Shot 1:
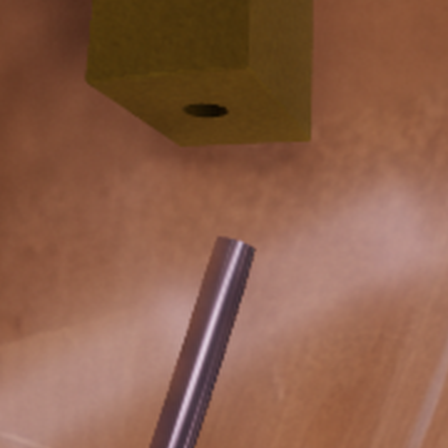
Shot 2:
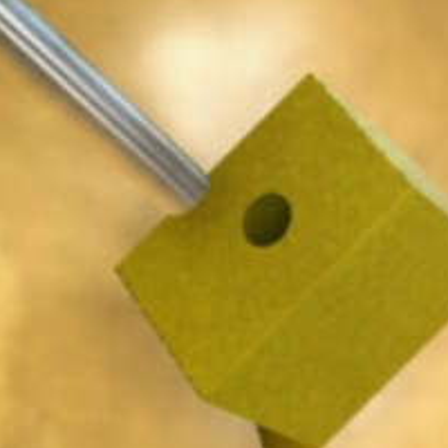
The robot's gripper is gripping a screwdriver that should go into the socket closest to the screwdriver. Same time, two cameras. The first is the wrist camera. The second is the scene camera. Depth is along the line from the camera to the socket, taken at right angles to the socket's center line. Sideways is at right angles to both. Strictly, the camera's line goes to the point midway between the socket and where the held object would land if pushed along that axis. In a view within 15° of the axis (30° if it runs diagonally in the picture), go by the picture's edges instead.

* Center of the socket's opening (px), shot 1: [205, 110]
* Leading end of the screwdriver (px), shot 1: [236, 243]
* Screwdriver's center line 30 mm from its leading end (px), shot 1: [189, 394]
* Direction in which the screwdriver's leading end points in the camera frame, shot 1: [0.30, -0.95, 0.05]
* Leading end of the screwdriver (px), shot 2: [186, 193]
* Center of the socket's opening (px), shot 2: [266, 219]
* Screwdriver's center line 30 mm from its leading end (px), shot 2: [43, 62]
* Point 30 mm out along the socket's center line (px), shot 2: [153, 146]
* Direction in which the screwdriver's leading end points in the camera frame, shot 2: [0.47, 0.57, 0.67]
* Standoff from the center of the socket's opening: 26.5 mm
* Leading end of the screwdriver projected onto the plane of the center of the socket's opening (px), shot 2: [285, 254]
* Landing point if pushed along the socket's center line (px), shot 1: [242, 110]

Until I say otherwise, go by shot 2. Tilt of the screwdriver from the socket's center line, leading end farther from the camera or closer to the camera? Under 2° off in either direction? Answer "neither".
Closer

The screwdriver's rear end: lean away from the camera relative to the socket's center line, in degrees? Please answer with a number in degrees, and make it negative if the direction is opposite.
+11.3

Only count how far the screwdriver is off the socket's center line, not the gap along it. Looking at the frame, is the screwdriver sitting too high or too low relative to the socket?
Too low

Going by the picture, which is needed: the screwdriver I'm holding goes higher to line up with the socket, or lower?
higher

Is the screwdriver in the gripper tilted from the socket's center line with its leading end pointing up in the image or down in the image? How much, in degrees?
Down, 8.3°

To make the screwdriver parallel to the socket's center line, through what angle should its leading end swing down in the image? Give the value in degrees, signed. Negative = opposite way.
-8.3

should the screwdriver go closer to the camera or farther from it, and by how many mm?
farther from the camera, 6.8 mm

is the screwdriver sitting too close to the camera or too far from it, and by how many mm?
too close to the camera, 6.8 mm

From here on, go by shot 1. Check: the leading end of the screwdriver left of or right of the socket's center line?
Right

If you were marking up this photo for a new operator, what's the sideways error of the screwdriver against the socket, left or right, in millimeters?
Right, 7.3 mm
